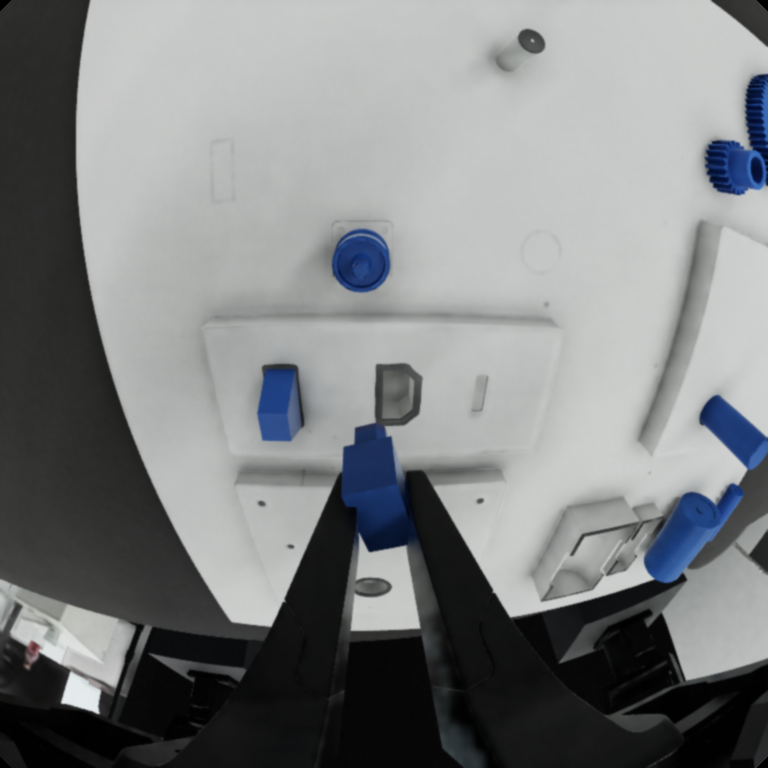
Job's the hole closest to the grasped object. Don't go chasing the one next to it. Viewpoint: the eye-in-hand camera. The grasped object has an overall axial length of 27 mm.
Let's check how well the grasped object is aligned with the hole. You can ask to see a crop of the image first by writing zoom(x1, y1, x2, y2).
zoom(270, 330, 480, 540)
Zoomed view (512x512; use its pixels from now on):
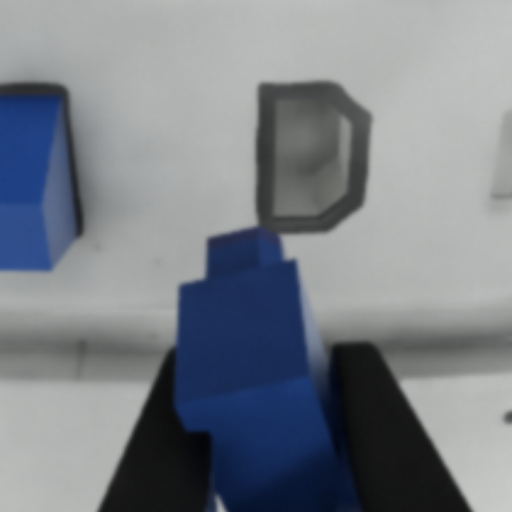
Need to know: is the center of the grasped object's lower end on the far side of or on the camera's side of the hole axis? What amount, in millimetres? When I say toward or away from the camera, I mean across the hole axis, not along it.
Far side, 2.8 mm
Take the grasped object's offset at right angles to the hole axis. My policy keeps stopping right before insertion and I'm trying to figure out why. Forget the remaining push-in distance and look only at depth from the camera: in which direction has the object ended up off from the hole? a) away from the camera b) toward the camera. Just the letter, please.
a
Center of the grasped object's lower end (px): [260, 287]
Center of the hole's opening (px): [312, 161]
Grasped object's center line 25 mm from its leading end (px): [271, 453]
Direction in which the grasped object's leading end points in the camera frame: [-0.06, -0.48, 0.88]
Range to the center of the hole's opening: 11.9 cm
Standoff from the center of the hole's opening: 21.9 mm
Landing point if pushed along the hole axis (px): [255, 185]
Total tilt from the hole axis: 1°
